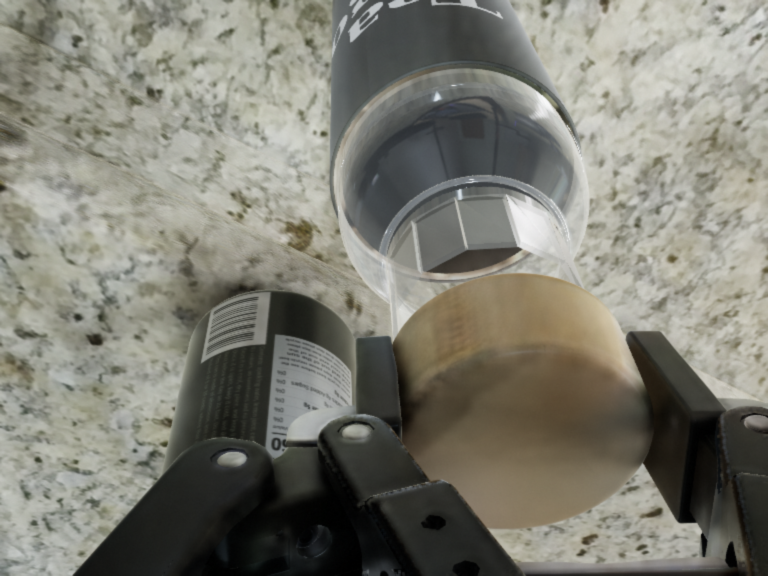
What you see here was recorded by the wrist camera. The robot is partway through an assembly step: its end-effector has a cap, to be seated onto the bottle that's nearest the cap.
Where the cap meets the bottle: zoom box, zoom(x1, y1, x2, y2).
zoom(320, 150, 680, 510)
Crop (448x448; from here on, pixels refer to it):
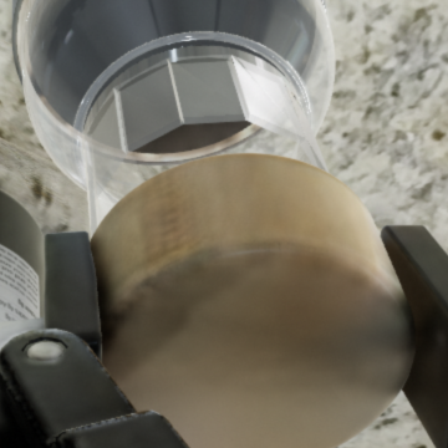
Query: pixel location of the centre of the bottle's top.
(209, 215)
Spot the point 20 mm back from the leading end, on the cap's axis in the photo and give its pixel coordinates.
(249, 359)
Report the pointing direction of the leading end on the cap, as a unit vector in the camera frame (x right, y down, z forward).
[-0.03, -0.59, 0.81]
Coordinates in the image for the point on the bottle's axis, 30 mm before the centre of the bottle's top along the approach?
(240, 340)
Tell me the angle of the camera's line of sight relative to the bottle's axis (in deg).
41 deg
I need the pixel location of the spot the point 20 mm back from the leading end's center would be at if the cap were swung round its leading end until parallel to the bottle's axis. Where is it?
(251, 361)
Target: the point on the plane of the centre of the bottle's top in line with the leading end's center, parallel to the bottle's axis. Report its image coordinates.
(217, 223)
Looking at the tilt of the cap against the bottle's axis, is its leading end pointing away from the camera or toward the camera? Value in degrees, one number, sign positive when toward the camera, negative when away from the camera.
-1
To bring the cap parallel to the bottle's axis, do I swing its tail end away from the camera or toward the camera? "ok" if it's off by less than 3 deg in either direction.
ok
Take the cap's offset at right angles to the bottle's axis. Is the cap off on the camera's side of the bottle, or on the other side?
the other side
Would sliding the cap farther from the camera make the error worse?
Yes
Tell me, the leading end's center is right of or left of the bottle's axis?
right
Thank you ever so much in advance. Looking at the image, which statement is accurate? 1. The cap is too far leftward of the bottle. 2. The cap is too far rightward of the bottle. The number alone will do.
2
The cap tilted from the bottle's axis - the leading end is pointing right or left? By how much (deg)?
right, 1 deg
